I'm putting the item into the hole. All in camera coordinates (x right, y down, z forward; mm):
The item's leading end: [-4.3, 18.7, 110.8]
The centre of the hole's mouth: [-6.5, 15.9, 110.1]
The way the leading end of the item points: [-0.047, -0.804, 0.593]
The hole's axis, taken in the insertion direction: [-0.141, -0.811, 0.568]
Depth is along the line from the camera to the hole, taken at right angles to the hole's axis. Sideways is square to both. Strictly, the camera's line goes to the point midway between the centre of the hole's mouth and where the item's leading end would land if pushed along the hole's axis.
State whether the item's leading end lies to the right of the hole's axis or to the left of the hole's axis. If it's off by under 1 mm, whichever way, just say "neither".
Right

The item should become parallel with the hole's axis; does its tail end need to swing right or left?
Right

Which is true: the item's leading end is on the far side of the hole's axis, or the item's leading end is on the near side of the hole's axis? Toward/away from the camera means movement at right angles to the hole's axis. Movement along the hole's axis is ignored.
Far side

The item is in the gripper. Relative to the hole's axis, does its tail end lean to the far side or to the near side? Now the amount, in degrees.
Near side, 2 deg
